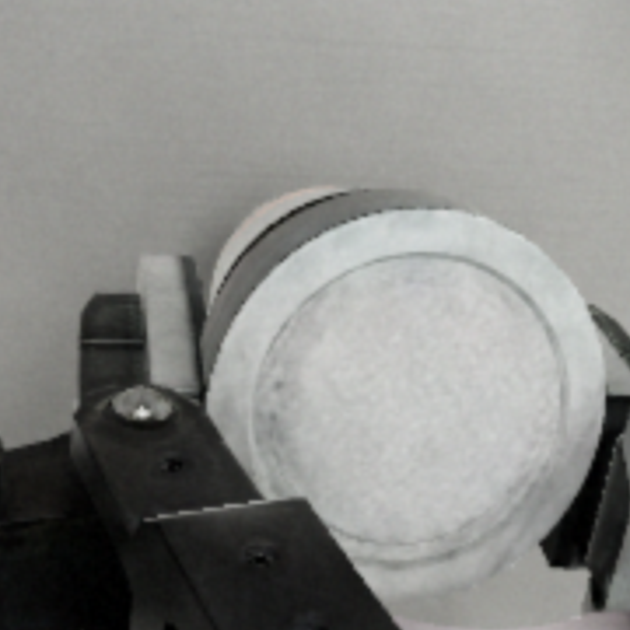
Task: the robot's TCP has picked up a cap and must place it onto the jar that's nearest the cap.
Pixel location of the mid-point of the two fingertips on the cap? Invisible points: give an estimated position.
(333, 324)
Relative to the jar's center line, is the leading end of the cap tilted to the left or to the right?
Left
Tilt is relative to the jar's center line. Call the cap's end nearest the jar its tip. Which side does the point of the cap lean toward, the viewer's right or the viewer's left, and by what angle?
The viewer's left, 6.7°
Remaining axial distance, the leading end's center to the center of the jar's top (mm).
Unclear from nearly end-on: roughly 13 to 31 mm. A side view would settle it.
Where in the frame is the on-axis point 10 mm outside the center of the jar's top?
(381, 372)
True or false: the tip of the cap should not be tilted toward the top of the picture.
True
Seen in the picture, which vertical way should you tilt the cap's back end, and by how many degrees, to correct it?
Up, 8.4°
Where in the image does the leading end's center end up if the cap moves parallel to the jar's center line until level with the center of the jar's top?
(367, 357)
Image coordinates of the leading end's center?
(384, 379)
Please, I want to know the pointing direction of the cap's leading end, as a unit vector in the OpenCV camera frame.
[0.02, -0.17, 0.98]
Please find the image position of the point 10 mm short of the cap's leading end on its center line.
(406, 408)
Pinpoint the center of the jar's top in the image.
(372, 360)
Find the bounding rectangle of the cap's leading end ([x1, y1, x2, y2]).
[195, 189, 563, 556]
